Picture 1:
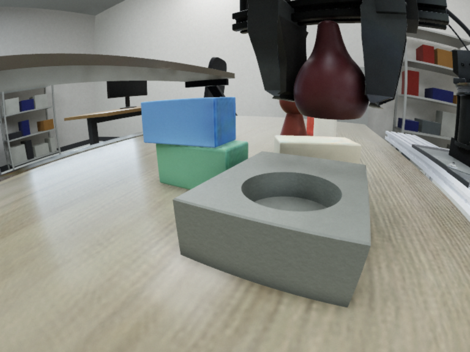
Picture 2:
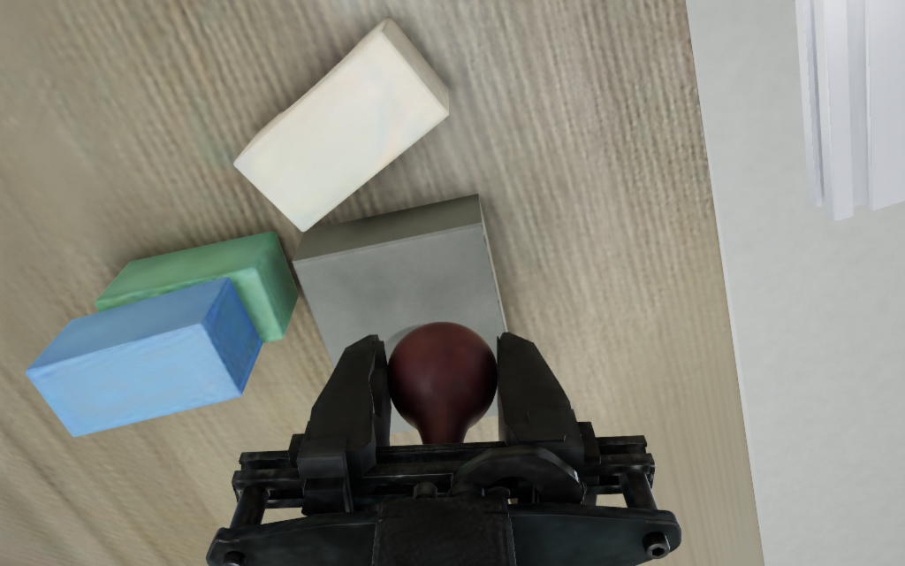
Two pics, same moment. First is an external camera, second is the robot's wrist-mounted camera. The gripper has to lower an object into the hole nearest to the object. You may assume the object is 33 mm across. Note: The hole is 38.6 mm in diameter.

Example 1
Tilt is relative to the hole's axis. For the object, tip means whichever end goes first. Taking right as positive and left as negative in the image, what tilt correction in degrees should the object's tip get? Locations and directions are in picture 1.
-2°
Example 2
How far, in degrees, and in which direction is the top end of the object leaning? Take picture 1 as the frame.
2° to the left
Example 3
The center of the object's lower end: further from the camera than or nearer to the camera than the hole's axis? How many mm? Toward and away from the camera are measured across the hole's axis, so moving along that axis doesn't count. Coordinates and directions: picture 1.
further, 22.0 mm
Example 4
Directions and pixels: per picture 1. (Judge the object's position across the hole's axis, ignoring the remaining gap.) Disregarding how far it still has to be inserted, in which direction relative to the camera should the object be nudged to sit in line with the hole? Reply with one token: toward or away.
toward
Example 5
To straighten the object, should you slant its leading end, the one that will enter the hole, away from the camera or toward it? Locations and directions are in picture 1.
toward
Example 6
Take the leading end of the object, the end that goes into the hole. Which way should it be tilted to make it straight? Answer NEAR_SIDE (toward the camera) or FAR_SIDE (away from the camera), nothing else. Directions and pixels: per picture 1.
NEAR_SIDE
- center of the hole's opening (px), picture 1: [291, 187]
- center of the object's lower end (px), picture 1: [331, 113]
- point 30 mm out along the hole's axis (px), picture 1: [296, 107]
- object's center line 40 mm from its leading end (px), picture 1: [327, 22]
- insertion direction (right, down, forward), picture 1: [0.01, 0.94, 0.33]
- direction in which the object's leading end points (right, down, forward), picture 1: [0.09, 0.91, 0.41]
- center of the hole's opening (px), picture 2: [429, 368]
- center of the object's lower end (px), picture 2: [442, 355]
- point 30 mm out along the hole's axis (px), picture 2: [428, 424]
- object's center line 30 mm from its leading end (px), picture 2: [442, 431]
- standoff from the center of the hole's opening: 27.6 mm
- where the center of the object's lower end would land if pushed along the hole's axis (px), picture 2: [442, 308]
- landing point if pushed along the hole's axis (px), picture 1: [326, 173]
